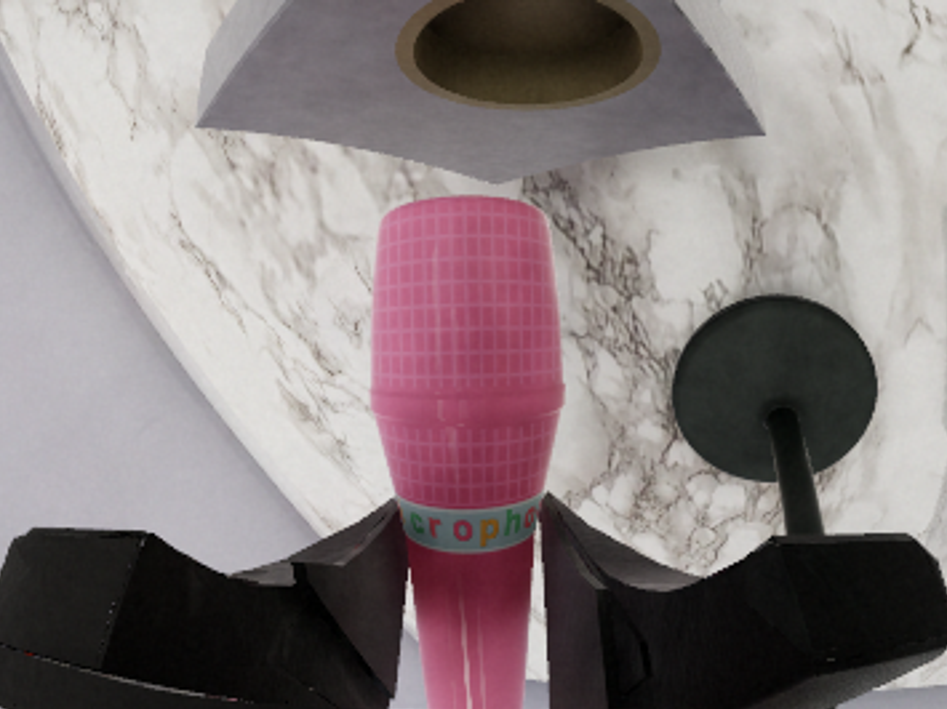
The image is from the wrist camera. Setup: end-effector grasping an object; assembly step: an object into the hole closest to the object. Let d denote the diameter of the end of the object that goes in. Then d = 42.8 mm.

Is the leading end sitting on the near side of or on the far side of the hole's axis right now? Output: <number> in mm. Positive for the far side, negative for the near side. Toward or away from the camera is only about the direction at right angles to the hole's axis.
+29.4

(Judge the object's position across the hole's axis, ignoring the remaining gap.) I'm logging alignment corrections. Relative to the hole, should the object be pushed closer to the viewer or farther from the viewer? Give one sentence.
It should be pushed closer to the viewer.

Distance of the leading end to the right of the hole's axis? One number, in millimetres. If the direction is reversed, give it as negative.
-14.8

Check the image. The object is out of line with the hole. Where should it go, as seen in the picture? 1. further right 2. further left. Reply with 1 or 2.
1

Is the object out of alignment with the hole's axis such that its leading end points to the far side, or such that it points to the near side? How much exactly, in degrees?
Near side, 4°

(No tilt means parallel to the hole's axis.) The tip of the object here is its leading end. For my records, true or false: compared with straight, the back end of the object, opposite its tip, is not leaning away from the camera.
False

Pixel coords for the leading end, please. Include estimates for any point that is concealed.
[463, 211]

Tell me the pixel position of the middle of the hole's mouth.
[528, 56]

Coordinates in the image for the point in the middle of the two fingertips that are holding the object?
[472, 483]

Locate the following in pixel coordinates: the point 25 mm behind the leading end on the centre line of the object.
[465, 311]

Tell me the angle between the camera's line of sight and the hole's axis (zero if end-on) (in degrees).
55°

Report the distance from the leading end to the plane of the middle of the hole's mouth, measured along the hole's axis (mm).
25.9 mm

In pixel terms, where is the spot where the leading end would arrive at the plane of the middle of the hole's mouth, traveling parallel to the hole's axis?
[461, 119]

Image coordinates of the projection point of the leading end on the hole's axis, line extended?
[534, 166]

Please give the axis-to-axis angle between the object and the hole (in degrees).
4°
